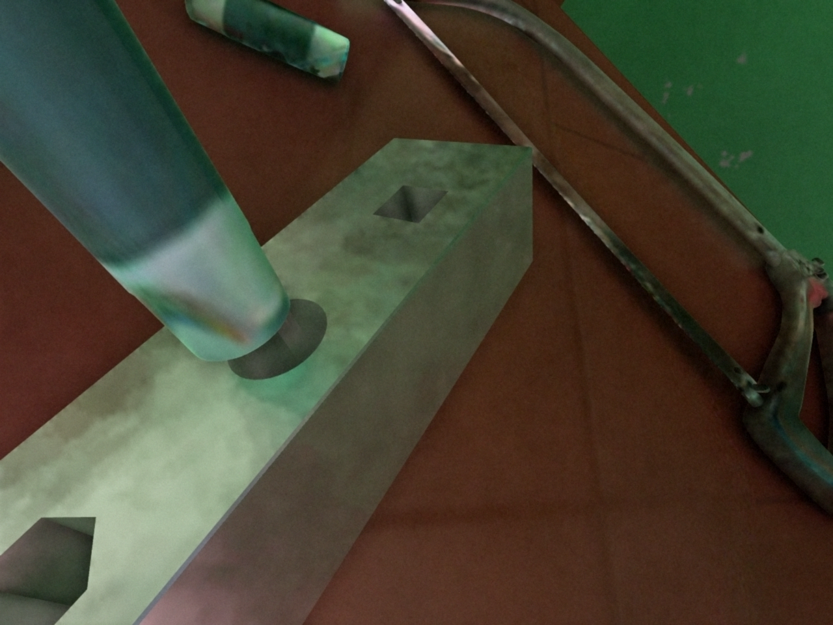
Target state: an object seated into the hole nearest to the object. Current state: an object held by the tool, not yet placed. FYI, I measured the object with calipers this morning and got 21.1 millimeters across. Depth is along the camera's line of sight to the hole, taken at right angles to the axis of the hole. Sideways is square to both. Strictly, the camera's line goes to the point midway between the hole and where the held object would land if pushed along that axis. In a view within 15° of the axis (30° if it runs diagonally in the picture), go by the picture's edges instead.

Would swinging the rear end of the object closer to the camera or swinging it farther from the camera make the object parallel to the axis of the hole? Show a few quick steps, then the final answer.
Leading end at (243, 323)
30 mm back along its center line: (132, 178)
If it were straight, that would be at (133, 181)
The difference has a component of 3.0 px farther from the camera
At about 2.15 px/mm, that's 3.0 / 2.15 = 1.4 mm
Its rear end leans asin(1.4 / 30) = 3° that way, so its leading end points closer to the camera
=> Closer
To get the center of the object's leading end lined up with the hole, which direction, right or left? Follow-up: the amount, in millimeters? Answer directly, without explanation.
3.8 mm right
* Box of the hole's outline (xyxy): [227, 298, 326, 379]
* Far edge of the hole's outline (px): (258, 311)
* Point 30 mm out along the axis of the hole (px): (191, 214)
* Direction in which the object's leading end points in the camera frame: [0.23, 0.70, 0.67]
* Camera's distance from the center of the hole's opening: 8.9 cm
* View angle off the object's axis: 57 degrees
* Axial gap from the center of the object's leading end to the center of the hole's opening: 7.8 mm
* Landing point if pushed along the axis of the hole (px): (262, 348)
